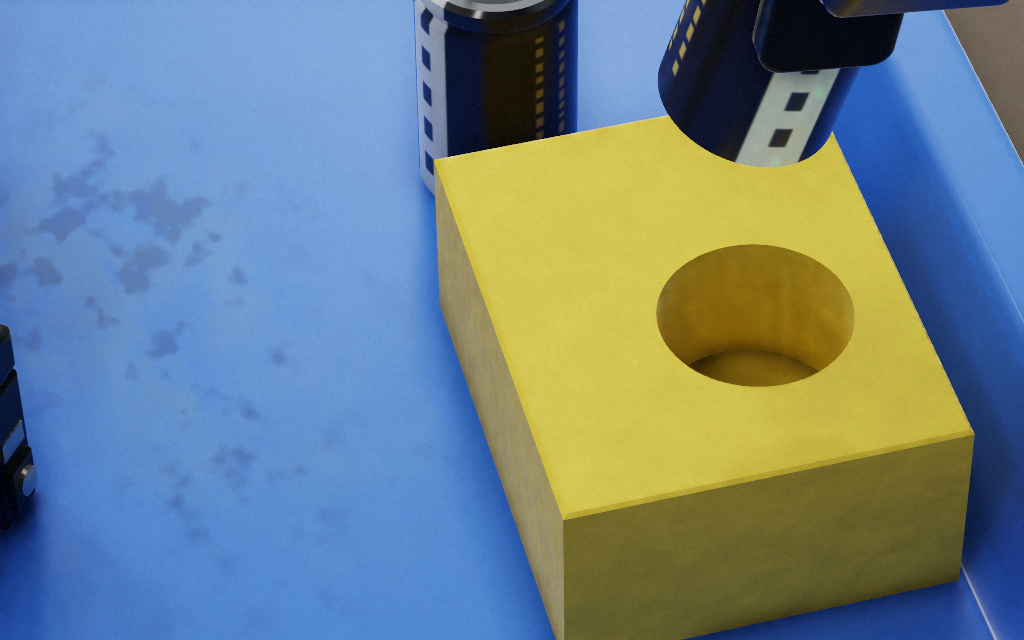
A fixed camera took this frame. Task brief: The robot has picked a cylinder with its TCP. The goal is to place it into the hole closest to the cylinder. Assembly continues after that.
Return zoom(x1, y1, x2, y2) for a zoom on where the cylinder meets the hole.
zoom(340, 10, 970, 640)
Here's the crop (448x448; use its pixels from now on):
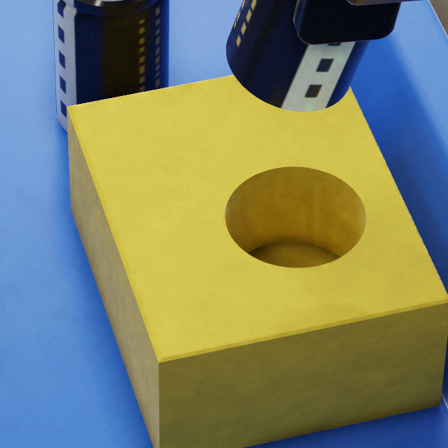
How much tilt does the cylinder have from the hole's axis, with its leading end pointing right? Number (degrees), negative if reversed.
-15
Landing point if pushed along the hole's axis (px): (283, 186)
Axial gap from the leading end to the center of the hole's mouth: 40 mm
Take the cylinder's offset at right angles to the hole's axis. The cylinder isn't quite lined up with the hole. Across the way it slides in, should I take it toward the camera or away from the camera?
toward
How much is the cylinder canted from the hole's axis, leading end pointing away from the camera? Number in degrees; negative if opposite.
+4
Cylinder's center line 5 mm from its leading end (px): (293, 50)
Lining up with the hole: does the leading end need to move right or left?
Right
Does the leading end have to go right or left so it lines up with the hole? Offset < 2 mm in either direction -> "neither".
Right
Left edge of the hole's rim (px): (224, 213)
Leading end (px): (287, 64)
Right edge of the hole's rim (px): (366, 219)
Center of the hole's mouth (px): (295, 216)
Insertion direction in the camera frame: [0.02, 0.69, 0.72]
